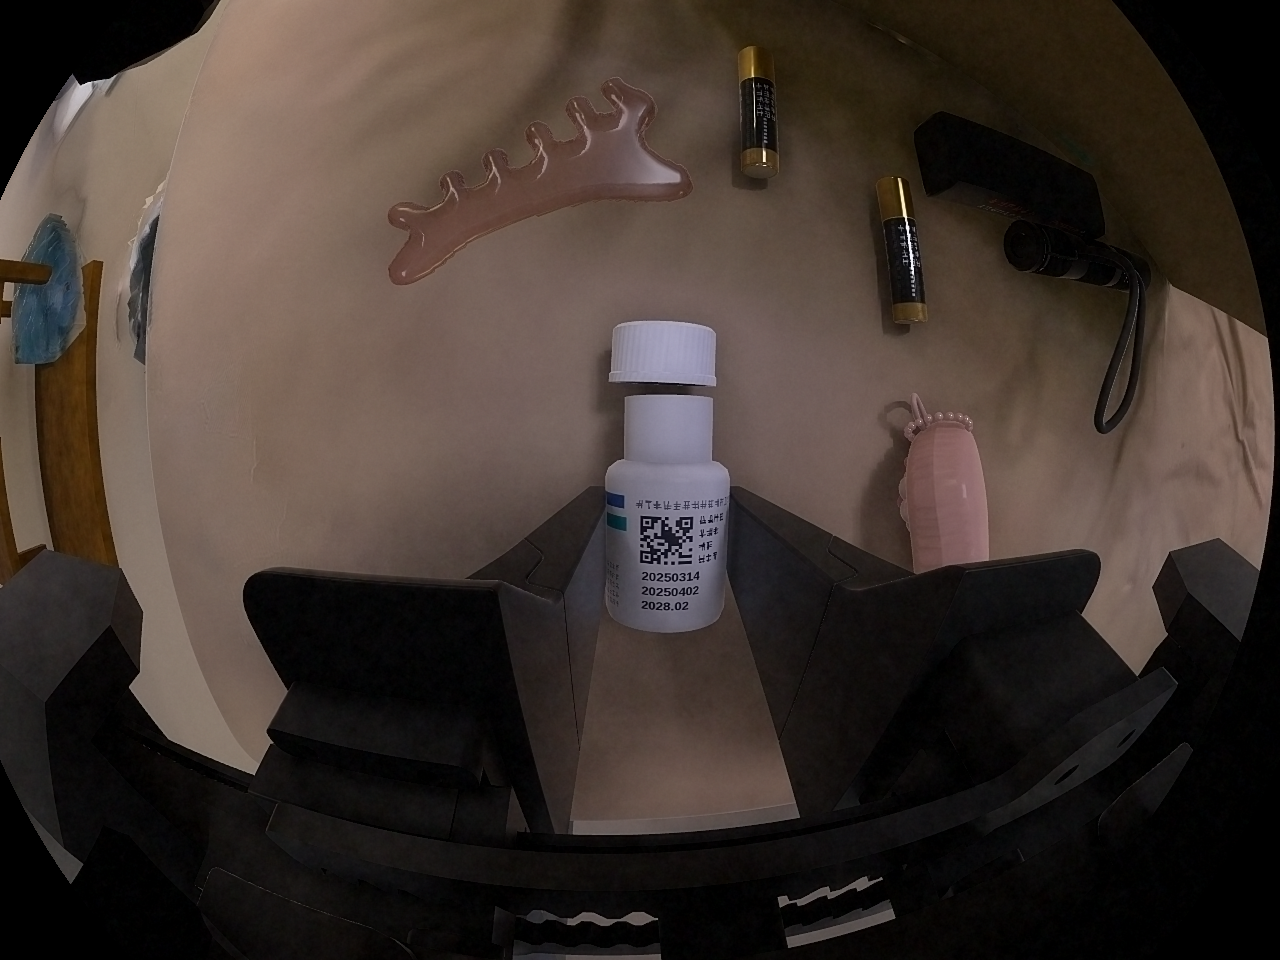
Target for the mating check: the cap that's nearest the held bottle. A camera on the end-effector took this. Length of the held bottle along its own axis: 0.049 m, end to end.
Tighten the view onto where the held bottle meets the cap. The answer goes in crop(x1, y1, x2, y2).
crop(460, 270, 840, 650)
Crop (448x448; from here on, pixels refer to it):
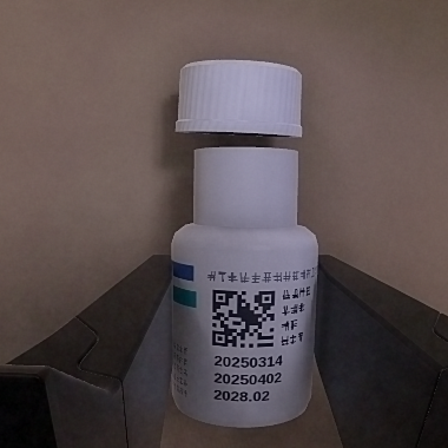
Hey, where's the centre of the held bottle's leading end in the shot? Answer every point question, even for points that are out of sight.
(246,150)
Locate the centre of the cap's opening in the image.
(238,133)
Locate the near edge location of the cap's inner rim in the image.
(238,132)
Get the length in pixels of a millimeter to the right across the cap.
5.1
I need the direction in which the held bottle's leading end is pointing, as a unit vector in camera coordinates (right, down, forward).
[0.01, -0.99, -0.10]
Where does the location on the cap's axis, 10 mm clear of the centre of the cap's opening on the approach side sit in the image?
(236,184)
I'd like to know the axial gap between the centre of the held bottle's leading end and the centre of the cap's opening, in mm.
3
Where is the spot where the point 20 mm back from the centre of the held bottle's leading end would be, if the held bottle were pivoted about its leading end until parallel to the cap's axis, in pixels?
(241,258)
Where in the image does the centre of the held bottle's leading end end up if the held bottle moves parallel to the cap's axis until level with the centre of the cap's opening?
(246,133)
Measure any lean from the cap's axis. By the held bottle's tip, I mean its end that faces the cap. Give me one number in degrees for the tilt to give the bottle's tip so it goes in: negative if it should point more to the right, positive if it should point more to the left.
-2°
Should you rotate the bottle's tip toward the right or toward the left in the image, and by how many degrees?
Toward the right, 2°
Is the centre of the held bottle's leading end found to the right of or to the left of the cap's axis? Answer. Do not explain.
right
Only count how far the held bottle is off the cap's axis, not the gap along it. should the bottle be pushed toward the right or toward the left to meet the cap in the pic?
toward the left
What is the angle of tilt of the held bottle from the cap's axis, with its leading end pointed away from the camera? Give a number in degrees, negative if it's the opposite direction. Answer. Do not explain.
4
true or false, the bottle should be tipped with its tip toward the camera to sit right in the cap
true
